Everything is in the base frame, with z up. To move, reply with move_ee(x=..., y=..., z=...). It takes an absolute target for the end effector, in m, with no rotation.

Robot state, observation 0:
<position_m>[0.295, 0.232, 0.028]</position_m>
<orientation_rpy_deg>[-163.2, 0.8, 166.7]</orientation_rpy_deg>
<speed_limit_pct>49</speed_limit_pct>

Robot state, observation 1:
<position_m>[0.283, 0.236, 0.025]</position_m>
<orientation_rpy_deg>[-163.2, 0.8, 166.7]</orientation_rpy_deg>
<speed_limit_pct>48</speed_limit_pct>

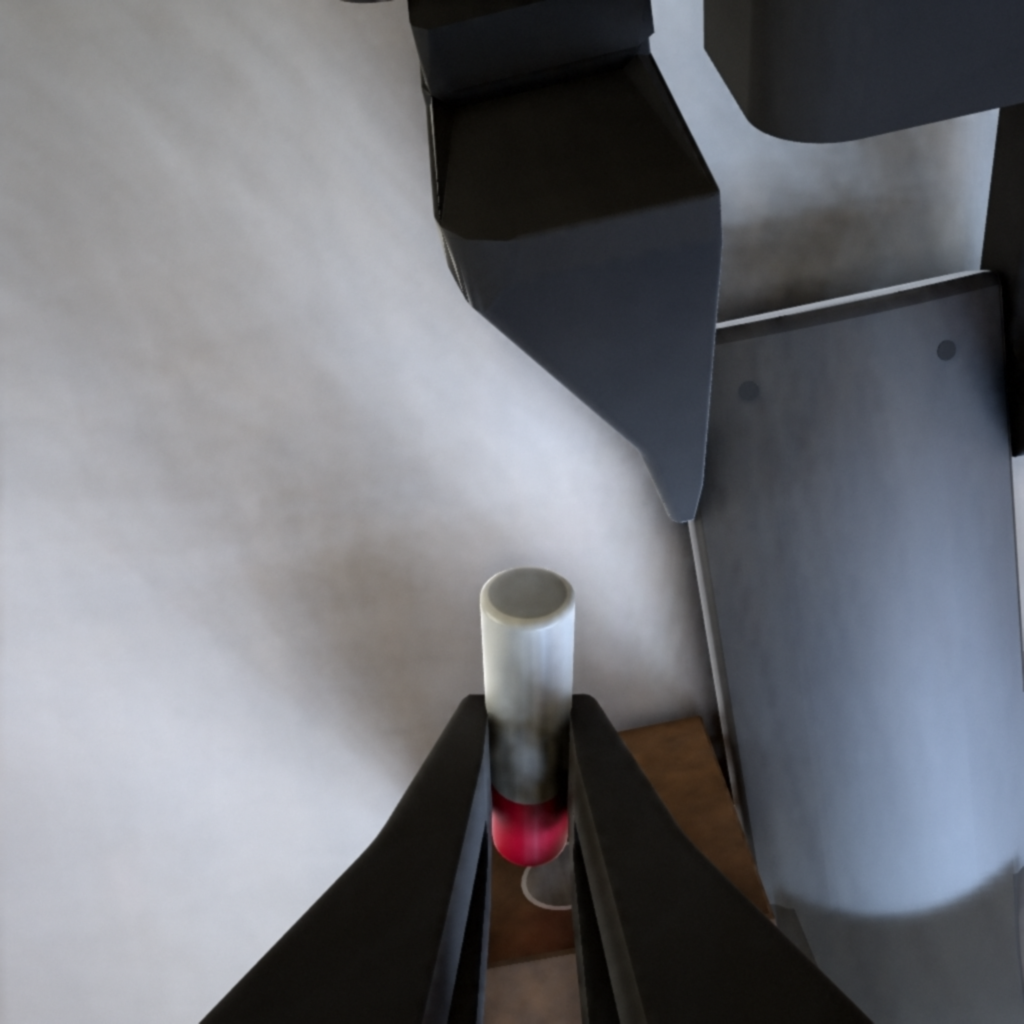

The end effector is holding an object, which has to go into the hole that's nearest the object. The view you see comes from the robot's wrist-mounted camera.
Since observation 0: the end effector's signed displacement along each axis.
[-0.012, 0.004, -0.003]

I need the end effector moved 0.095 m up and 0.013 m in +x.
move_ee(x=0.296, y=0.236, z=0.120)

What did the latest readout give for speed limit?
48%
